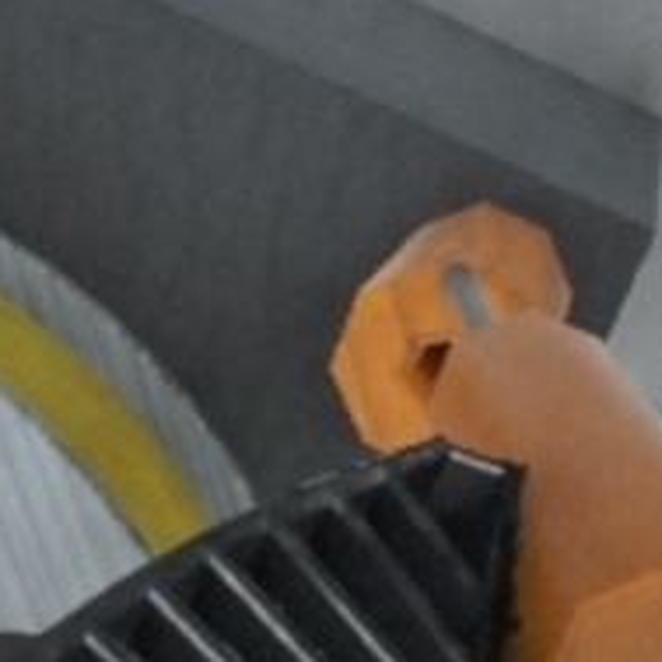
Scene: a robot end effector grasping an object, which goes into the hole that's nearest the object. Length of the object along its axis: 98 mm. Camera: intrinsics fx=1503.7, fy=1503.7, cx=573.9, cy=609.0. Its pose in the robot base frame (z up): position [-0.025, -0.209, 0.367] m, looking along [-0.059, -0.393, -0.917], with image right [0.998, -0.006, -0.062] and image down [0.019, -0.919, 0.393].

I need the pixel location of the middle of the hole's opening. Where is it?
(437, 371)
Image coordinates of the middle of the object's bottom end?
(455, 276)
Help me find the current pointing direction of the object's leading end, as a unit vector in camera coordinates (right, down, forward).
[-0.18, -0.40, 0.90]
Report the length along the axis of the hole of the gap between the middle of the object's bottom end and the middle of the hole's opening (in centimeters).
0.28 cm
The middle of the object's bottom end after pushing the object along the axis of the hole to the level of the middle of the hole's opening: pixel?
(459, 271)
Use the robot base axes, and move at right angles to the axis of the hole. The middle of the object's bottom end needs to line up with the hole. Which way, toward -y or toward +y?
-y
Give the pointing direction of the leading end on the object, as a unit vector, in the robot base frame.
[-0.24, 0.02, -0.97]
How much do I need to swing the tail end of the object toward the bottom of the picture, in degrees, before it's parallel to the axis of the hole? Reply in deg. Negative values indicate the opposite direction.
-1
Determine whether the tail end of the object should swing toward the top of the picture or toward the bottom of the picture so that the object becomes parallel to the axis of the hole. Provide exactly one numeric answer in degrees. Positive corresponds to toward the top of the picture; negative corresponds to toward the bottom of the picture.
1
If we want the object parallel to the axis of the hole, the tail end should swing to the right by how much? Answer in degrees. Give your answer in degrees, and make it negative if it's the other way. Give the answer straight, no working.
-14
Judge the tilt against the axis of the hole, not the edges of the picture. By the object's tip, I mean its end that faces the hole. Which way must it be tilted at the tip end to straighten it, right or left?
right
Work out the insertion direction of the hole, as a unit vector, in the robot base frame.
[0.00, 0.00, -1.00]
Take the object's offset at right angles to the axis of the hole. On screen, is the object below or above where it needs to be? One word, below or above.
above
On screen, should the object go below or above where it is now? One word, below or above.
below
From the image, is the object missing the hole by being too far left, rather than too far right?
No
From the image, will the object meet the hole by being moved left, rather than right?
Yes
